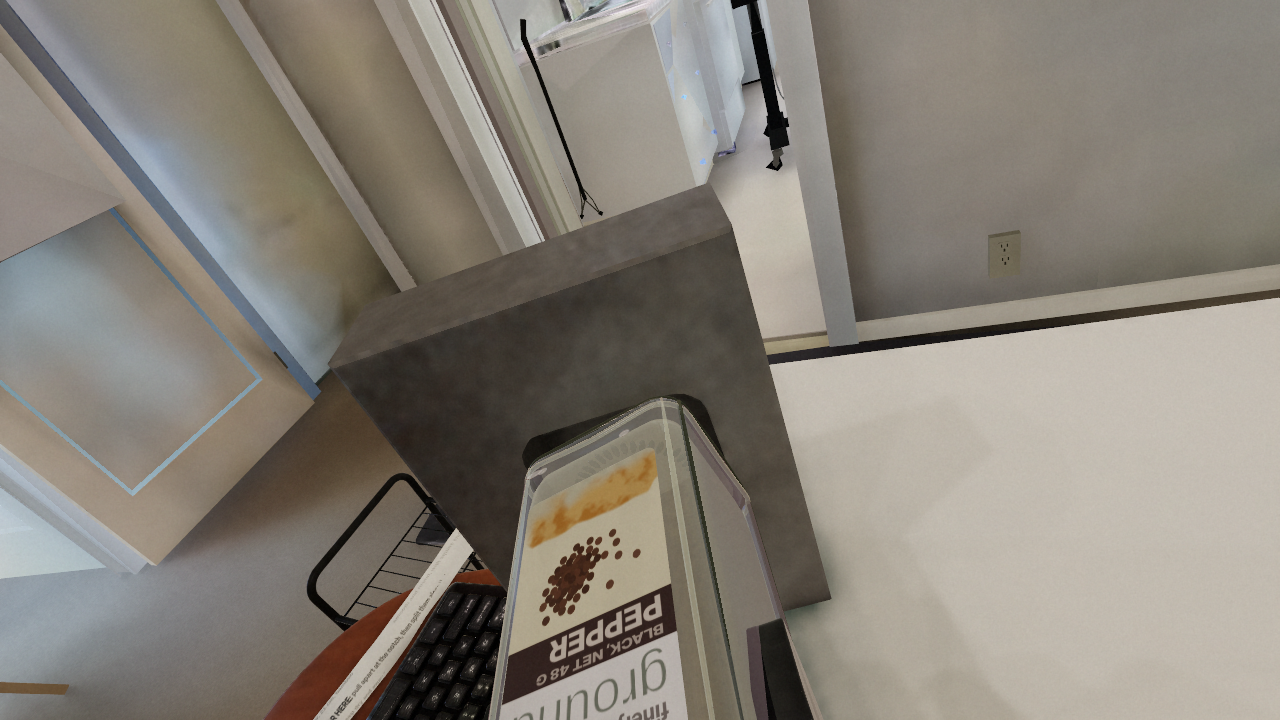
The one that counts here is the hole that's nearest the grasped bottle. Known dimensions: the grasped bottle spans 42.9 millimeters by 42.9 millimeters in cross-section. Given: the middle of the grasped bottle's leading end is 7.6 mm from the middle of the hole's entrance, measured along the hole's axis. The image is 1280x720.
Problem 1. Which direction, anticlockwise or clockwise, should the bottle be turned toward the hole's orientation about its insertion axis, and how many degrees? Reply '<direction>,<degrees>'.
clockwise,12
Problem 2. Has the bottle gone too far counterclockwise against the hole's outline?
Yes
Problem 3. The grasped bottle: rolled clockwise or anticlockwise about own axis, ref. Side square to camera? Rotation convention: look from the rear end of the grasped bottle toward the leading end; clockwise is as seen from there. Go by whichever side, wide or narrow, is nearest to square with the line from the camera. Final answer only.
anticlockwise
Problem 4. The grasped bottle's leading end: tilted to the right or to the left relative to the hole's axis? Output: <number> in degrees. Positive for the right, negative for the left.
0
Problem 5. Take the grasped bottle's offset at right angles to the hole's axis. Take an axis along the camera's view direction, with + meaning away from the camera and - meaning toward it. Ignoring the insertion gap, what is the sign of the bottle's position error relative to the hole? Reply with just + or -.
-
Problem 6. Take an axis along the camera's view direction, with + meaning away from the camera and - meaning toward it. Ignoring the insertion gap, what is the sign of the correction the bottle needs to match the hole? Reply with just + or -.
+
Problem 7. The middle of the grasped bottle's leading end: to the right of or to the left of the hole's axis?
right
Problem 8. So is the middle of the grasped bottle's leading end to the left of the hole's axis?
no
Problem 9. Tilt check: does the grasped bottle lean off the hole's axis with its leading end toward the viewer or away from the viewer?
away
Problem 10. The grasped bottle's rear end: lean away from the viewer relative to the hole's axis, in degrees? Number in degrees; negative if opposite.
-3
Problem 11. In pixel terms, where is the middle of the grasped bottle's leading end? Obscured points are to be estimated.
(639, 482)
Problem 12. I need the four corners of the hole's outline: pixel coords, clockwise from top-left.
(510, 443), (698, 385), (745, 514), (584, 560)
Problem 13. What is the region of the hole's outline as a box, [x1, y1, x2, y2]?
[510, 385, 745, 560]
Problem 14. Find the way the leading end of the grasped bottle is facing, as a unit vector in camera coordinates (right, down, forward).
[-0.06, -0.51, 0.86]
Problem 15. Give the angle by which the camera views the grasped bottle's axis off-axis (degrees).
42°
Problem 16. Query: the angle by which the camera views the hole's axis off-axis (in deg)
45°
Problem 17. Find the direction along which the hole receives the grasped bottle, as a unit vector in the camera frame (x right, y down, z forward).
[-0.07, -0.56, 0.83]
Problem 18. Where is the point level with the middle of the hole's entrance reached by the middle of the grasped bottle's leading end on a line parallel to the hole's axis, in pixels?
(637, 461)
